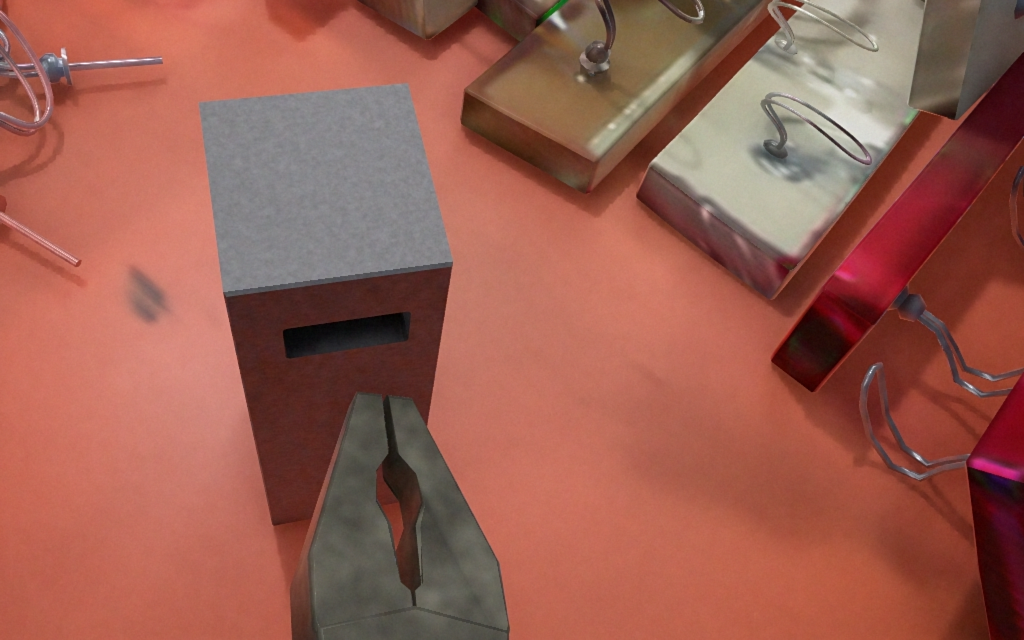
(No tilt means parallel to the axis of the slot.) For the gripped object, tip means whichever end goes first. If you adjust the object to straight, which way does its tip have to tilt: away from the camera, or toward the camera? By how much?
Toward the camera, 11 degrees
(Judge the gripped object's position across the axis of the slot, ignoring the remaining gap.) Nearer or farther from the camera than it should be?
nearer
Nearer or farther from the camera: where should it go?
farther
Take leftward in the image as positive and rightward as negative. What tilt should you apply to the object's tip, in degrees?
5°
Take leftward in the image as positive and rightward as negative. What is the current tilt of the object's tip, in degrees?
-5°
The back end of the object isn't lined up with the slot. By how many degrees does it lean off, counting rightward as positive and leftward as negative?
-5°
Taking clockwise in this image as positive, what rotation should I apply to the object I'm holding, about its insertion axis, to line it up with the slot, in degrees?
-18°
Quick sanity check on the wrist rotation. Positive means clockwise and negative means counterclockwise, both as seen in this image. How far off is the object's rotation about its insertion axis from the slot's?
18°
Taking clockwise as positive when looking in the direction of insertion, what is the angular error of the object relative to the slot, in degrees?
18°
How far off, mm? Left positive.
-2.7 mm
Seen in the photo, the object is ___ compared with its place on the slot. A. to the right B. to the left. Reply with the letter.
A
